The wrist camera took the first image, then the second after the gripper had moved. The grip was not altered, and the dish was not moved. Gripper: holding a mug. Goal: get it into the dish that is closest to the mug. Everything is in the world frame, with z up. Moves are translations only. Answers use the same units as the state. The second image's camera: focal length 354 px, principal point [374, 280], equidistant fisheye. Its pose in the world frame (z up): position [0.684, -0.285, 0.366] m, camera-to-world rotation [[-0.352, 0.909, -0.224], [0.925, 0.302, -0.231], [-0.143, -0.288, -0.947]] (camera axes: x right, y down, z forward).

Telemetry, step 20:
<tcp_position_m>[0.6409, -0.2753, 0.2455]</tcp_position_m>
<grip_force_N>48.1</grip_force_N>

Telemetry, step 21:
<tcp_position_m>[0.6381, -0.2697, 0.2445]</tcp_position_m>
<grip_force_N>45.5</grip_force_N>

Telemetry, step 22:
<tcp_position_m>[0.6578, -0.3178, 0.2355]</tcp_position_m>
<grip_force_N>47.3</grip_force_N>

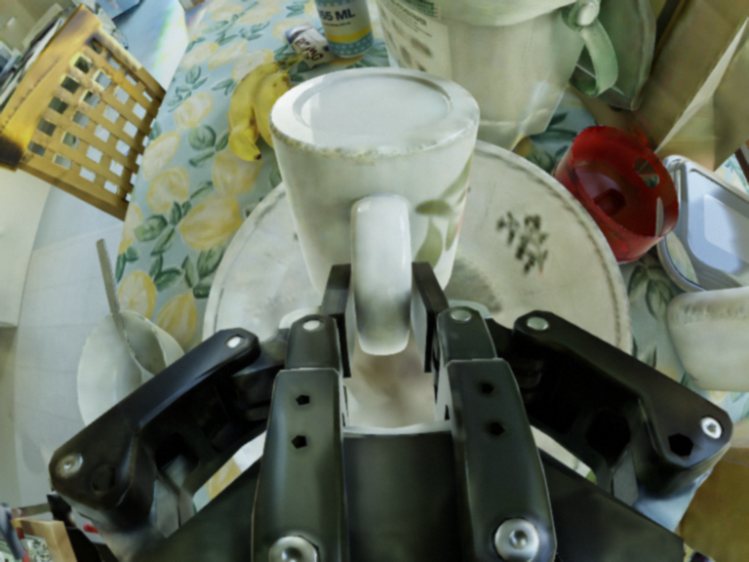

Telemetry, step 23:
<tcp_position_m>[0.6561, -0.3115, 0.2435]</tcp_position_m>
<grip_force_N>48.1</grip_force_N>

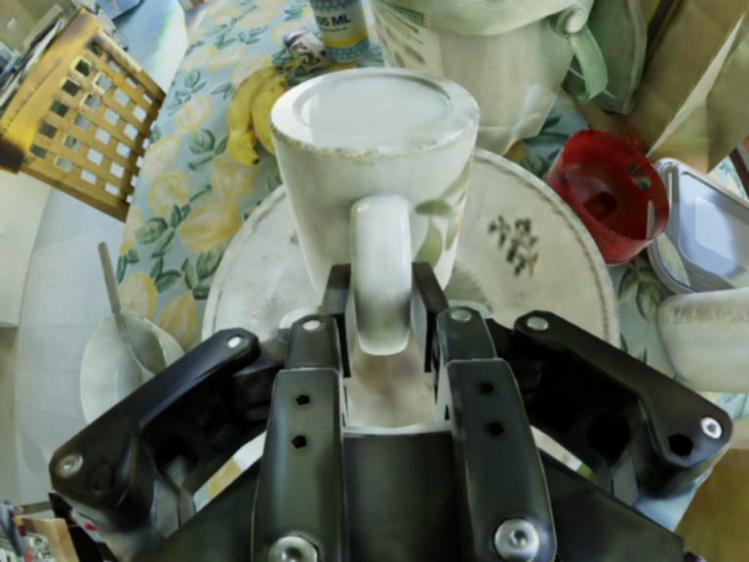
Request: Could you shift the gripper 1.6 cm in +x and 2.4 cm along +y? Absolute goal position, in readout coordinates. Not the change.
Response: [0.6721, -0.2875, 0.2435]
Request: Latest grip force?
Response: 48.1 N
